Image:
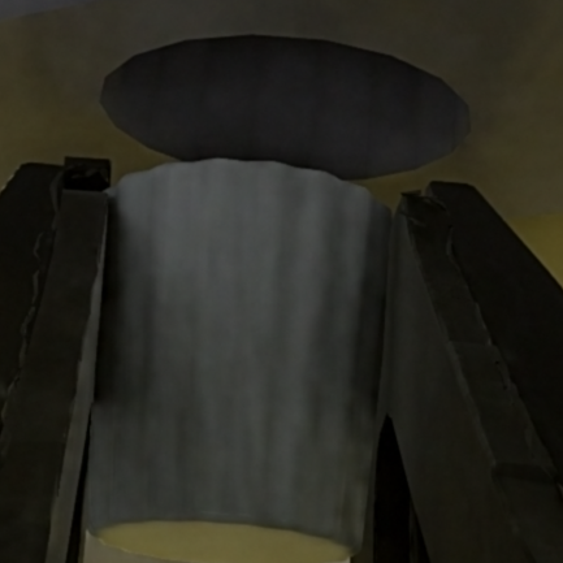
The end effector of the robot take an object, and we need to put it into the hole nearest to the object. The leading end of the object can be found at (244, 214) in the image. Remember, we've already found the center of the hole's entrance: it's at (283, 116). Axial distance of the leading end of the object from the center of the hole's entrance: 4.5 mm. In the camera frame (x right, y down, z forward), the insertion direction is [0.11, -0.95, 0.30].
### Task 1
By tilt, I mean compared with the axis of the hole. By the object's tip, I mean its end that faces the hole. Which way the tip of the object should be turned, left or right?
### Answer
It should be turned to the right.
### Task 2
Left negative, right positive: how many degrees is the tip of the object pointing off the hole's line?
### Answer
-2°
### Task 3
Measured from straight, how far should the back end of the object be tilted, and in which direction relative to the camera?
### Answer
3°, away from the camera
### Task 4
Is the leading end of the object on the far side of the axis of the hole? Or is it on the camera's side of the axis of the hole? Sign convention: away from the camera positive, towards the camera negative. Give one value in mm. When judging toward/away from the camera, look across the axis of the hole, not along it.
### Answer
4.3
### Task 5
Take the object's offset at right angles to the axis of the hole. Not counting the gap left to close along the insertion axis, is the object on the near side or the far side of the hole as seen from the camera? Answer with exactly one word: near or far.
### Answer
far
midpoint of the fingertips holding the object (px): (241, 254)
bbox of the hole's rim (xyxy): [99, 35, 471, 181]
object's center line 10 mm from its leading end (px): (233, 380)
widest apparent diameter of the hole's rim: 373 px
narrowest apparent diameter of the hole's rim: 143 px
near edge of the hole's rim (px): (292, 35)
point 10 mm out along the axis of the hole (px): (267, 286)
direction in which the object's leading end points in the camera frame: [0.08, -0.94, 0.34]
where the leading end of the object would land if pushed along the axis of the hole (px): (251, 142)
